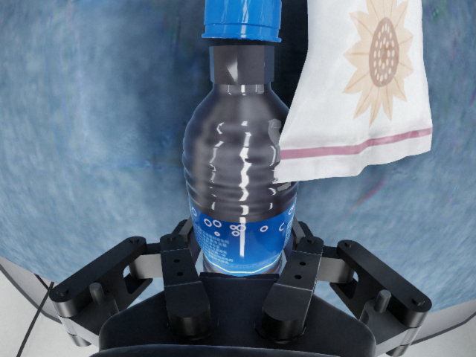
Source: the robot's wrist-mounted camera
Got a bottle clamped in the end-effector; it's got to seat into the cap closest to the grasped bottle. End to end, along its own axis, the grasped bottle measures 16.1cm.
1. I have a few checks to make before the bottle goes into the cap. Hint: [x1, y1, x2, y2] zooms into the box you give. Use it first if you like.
[140, 0, 350, 210]
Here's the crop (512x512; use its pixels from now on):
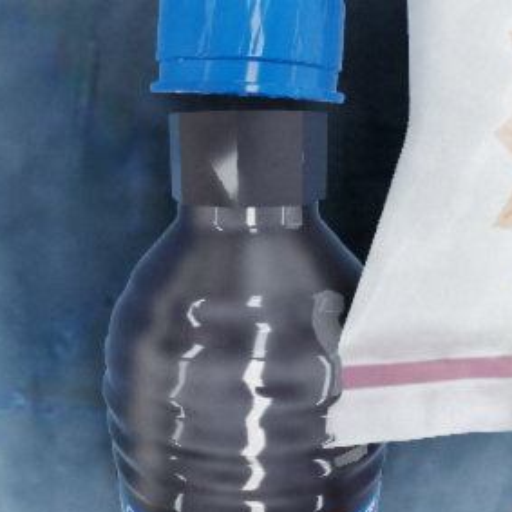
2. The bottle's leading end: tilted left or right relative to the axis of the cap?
Left
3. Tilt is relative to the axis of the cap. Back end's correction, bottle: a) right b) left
b
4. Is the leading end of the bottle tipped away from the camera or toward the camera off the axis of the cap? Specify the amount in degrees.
Away, 1°
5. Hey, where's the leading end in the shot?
[247, 111]
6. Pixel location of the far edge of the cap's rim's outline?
[247, 95]
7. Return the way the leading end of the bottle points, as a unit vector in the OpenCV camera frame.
[-0.01, -0.85, -0.53]
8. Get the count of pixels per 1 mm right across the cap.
5.9
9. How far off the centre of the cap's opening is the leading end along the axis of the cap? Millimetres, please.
2.9 mm
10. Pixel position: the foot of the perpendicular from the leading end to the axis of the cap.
[246, 110]
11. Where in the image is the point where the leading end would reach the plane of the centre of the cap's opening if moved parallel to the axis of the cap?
[248, 94]
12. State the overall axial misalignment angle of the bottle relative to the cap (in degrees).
4°
